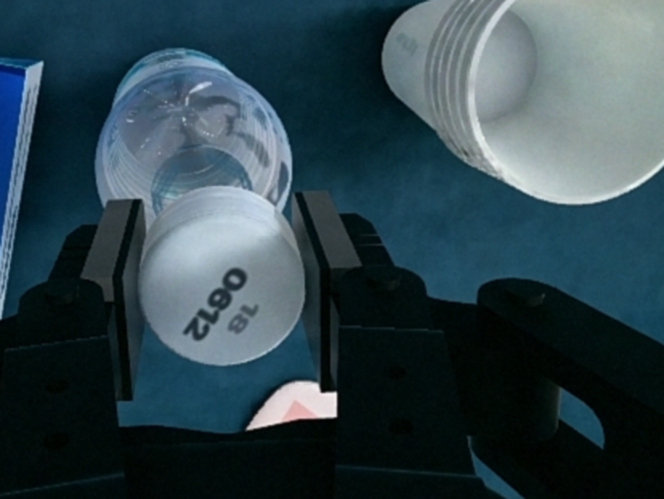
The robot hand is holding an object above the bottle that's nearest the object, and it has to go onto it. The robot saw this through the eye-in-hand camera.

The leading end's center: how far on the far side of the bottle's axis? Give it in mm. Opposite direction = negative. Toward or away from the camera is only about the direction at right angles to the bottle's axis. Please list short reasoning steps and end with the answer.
Leading end at (219,255), bottle at (206,211)
Gap along the axis ≈ 30.8 mm
Pushed straight on, it lands at (207,212)
Its miss has a component of 1.1 px away from the camera
Scale that way ≈ 4.05 px/mm
Offset = 1.1 / 4.05 = 0.3 mm
=> 0.3

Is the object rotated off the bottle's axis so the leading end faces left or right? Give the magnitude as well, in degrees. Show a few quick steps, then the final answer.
Leading end at (219,255)
10 mm back along its center line: (221,278)
If it were straight, that would be at (225,273)
The difference has a component of 5.3 px left
At about 5.37 px/mm, that's 5.3 / 5.37 = 1.0 mm
Its back end leans asin(1.0 / 10) = 6° that way, so its leading end points right
=> Right, 6°

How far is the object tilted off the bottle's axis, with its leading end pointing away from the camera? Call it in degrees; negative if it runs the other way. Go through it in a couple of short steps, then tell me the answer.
Leading end at (219,255)
10 mm back along its center line: (221,278)
If it were straight, that would be at (225,273)
The difference has a component of 3.8 px away from the camera
At about 5.07 px/mm, that's 3.8 / 5.07 = 0.7 mm
Its back end leans asin(0.7 / 10) = 4° that way, so its leading end points towards the camera
=> -4

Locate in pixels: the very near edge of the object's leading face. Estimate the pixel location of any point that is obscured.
(199,186)

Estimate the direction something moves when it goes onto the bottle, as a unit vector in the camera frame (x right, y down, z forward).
[-0.09, -0.18, 0.98]

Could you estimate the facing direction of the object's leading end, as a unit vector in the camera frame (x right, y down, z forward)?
[-0.01, -0.28, 0.96]

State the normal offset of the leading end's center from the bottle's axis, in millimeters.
0.3 mm
